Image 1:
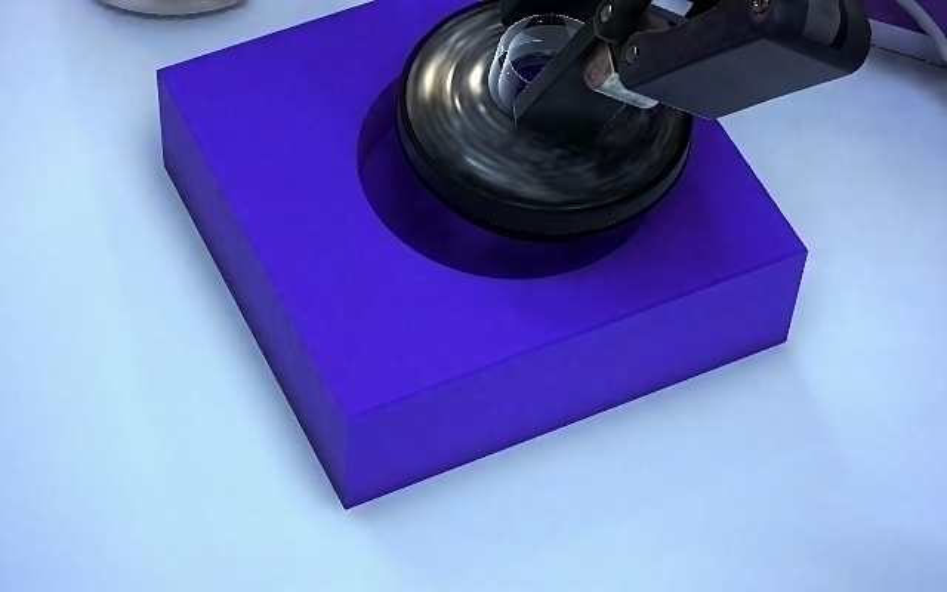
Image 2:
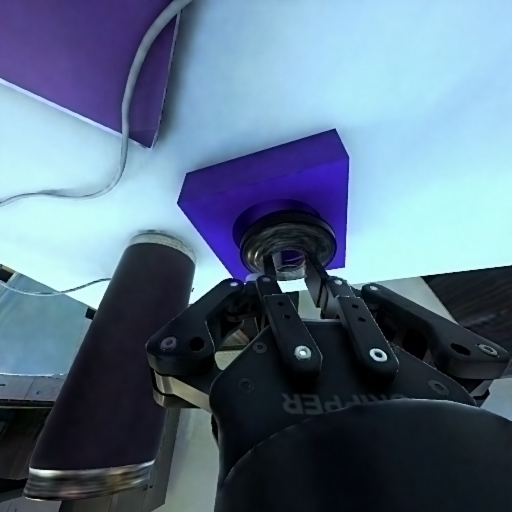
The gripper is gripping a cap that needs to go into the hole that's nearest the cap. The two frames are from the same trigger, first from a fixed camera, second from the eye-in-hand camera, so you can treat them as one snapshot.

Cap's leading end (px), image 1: (541, 139)
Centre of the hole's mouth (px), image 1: (509, 157)
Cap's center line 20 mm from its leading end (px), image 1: (548, 88)
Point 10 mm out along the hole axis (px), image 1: (511, 132)
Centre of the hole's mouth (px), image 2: (277, 235)
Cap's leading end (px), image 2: (285, 241)
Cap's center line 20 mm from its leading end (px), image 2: (287, 260)
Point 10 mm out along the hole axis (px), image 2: (278, 243)
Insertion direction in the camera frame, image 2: [0.00, -0.80, 0.60]
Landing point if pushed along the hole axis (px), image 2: (284, 230)
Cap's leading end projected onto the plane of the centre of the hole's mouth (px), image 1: (538, 170)

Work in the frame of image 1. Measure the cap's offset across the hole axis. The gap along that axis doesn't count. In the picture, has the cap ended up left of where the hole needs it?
No

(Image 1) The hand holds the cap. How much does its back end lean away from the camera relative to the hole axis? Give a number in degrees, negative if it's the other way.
0

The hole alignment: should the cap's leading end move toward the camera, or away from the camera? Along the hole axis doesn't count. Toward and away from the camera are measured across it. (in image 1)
Away

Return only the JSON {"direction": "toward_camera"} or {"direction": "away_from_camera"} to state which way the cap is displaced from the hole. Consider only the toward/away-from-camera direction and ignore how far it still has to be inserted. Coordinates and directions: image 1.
{"direction": "toward_camera"}

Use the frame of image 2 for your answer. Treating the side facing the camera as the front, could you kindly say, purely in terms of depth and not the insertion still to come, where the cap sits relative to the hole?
In front of it

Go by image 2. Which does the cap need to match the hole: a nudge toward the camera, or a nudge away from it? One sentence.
It needs a nudge away from the camera.
